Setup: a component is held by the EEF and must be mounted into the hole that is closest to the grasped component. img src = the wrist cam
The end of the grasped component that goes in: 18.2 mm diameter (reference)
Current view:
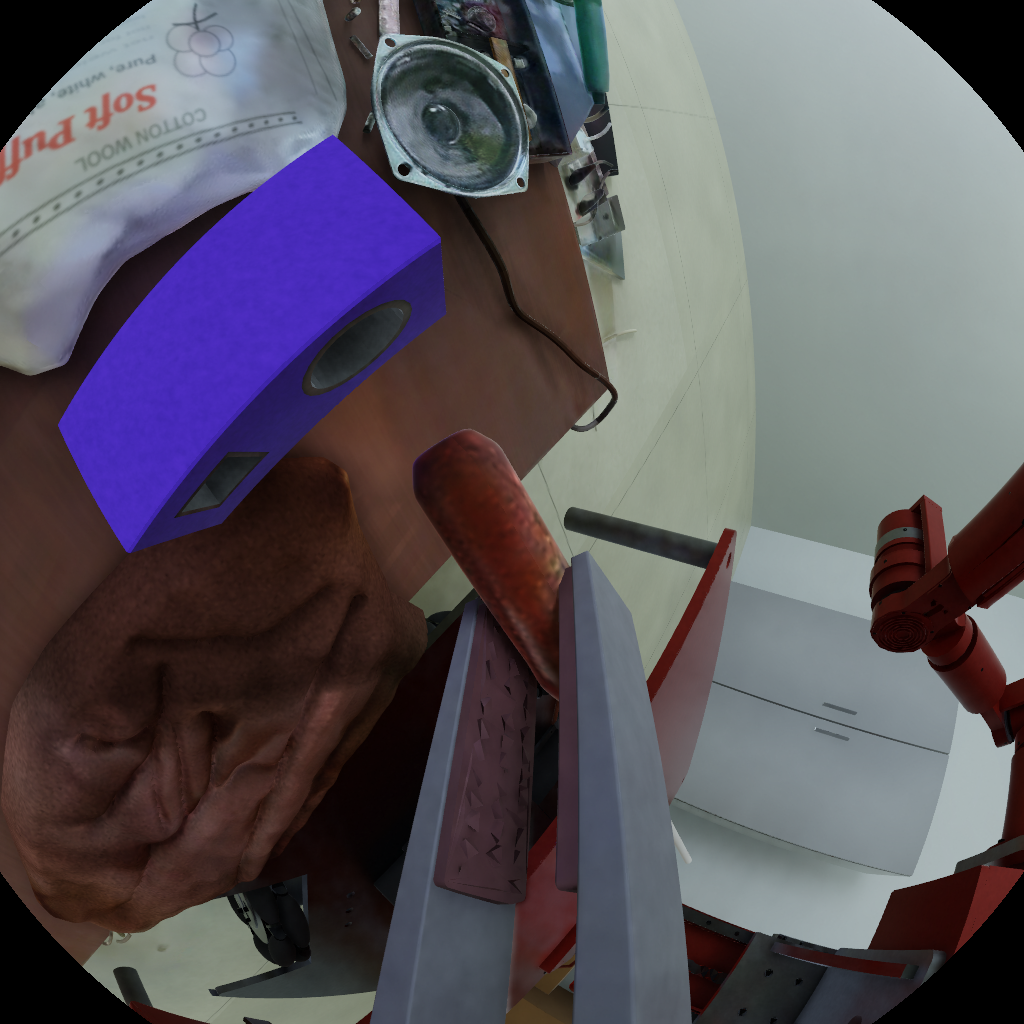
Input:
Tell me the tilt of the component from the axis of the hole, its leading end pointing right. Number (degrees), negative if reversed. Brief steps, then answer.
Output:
Leading end at (439, 443)
50 mm back along its center line: (570, 657)
If it were straight, that would be at (602, 633)
The difference has a component of 39.7 px left
At about 4.84 px/mm, that's 39.7 / 4.84 = 8.2 mm
Its tail end leans asin(8.2 / 50) = 9° that way, so its leading end points right
=> +9

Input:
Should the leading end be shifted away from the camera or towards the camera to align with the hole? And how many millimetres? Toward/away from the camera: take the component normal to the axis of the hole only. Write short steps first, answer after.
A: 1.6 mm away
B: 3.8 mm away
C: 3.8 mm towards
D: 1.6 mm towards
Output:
Leading end at (439, 443), hole at (358, 349)
Gap along the axis ≈ 23.4 mm
Pushed straight in, it lands at (361, 349)
Its miss has a component of 2.7 px away from the camera
Scale that way ≈ 1.74 px/mm
Offset = 2.7 / 1.74 = 1.6 mm
=> D

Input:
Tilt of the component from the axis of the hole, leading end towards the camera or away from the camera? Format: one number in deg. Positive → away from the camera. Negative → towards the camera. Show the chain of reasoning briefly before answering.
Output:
If it were straight, the component would be seen about 87° from end-on
It's seen about 86° from end-on
Its tail end leans 87 - 86 = 1° towards the camera, so its leading end points away from the camera
=> +1
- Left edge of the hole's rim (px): (314, 387)
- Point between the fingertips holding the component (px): (549, 613)
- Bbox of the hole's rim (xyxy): [310, 307, 403, 388]
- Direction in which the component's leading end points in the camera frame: [-0.50, -0.85, -0.16]
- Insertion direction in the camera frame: [-0.64, -0.75, -0.17]
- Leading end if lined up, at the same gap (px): (437, 444)
